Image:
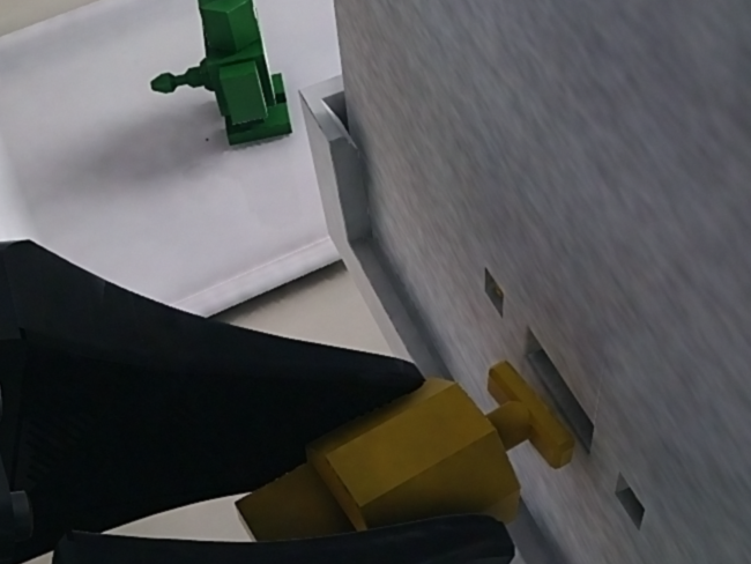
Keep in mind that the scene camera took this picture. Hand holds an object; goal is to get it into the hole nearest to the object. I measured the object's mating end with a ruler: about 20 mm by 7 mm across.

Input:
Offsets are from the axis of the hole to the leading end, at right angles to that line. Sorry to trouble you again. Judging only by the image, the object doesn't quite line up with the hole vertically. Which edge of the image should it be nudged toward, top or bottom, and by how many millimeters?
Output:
Top, 2.0 mm
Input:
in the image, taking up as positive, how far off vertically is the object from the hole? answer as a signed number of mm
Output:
-2.0 mm
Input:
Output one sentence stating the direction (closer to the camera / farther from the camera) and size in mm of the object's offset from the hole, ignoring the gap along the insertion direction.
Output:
The object is 3.3 mm farther from the camera.
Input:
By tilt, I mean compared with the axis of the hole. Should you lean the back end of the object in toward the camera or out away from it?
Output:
away
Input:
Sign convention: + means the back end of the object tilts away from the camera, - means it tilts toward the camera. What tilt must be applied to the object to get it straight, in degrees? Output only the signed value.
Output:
+6
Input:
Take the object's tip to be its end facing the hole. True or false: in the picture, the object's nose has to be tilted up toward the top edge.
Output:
False
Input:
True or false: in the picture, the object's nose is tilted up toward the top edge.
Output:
True
